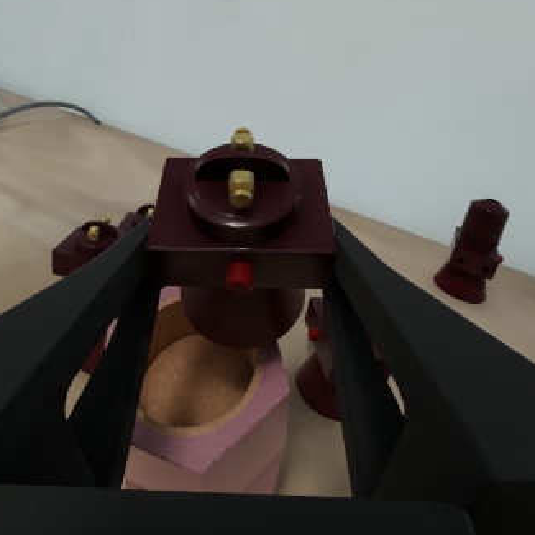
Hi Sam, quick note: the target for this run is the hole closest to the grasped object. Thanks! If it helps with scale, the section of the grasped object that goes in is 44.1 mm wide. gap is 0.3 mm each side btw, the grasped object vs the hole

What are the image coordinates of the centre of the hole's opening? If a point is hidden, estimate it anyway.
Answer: (191, 353)

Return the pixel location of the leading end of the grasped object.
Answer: (242, 285)

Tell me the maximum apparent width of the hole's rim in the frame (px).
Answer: 138

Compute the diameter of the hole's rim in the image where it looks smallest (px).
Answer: 122

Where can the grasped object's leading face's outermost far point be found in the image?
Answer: (233, 234)

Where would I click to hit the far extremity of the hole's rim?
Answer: (188, 298)

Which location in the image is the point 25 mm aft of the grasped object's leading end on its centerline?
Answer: (242, 245)

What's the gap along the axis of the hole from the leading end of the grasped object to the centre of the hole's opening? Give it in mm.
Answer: 15.7 mm

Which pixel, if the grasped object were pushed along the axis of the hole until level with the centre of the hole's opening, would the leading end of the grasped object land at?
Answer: (243, 311)

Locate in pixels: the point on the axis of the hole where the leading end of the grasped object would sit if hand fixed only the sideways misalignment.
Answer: (186, 328)

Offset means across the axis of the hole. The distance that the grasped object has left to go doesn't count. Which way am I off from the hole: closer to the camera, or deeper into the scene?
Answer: Deeper into the scene.

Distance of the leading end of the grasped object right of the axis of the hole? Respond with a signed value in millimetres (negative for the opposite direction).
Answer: 20.3

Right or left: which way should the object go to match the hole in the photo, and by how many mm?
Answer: Left, 20.3 mm

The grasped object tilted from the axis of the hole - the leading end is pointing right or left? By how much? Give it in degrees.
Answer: 0.3° left

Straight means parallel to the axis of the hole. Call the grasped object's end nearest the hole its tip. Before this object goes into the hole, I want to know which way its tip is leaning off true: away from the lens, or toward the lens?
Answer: Away from the lens
